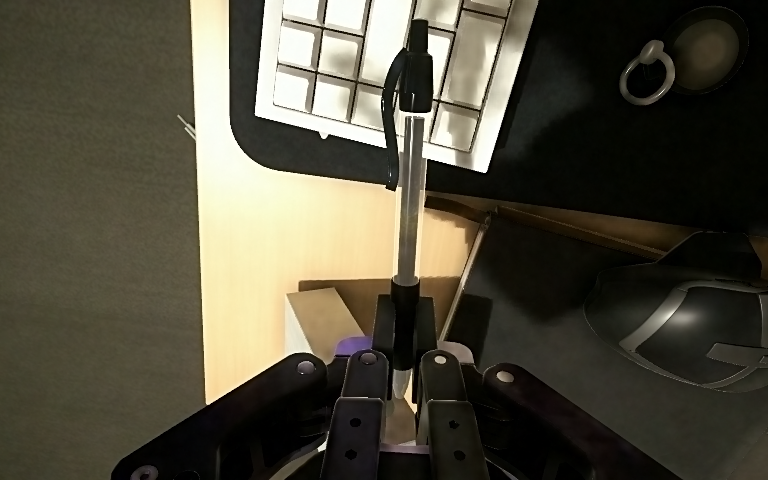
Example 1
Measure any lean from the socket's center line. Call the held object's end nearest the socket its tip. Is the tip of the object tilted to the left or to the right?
The tip is tilted to the right.
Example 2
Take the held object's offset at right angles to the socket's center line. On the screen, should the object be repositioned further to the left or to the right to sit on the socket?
It should be repositioned further to the left.
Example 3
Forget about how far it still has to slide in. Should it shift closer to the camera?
No
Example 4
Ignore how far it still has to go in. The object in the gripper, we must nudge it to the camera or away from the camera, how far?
Away from the camera, 1.8 mm.
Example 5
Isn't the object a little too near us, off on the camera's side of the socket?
Yes
